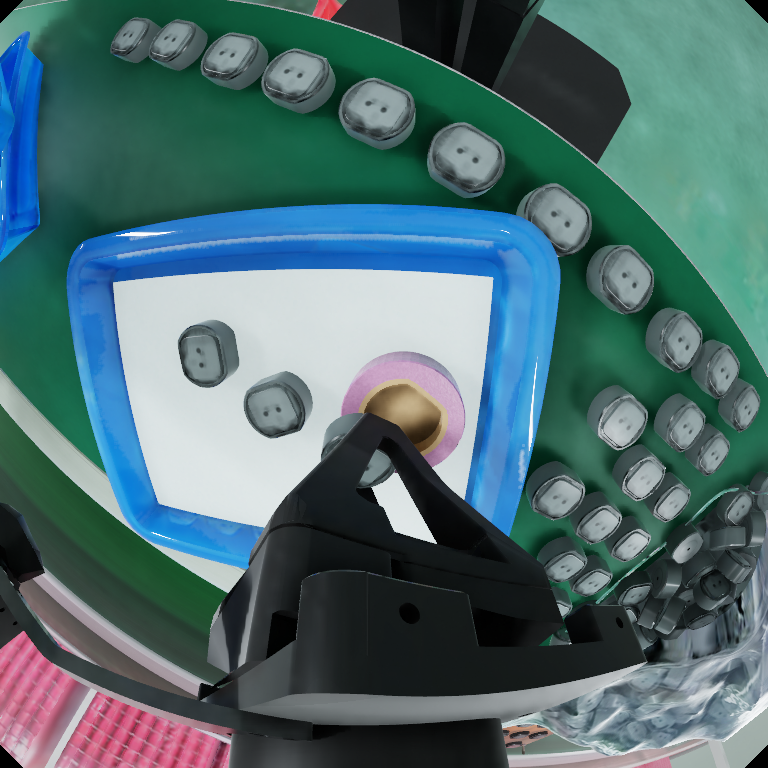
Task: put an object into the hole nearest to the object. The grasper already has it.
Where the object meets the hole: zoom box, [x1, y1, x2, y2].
[260, 270, 490, 500]
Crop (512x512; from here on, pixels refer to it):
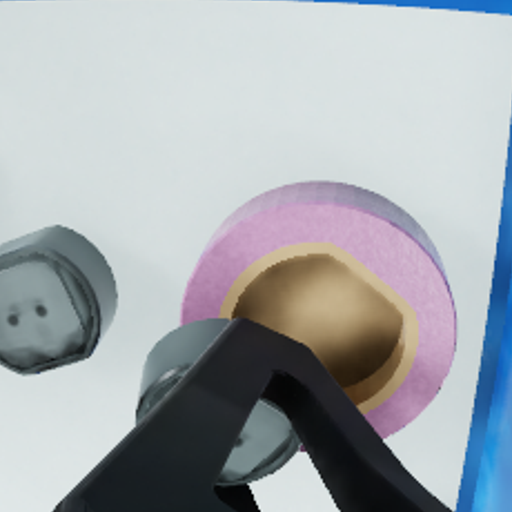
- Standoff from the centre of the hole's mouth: 4.1 mm
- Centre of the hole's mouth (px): (317, 337)
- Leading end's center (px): (222, 379)

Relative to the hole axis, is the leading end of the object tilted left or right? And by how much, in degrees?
Left, 9°

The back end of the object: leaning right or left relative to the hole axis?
Right

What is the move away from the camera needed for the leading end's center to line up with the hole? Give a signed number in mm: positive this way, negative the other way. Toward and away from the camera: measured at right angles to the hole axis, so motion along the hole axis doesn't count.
-9.9

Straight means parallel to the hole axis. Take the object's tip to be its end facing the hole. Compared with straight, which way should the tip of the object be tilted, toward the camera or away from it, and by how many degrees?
Away from the camera, 9°
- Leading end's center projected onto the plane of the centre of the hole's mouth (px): (225, 369)
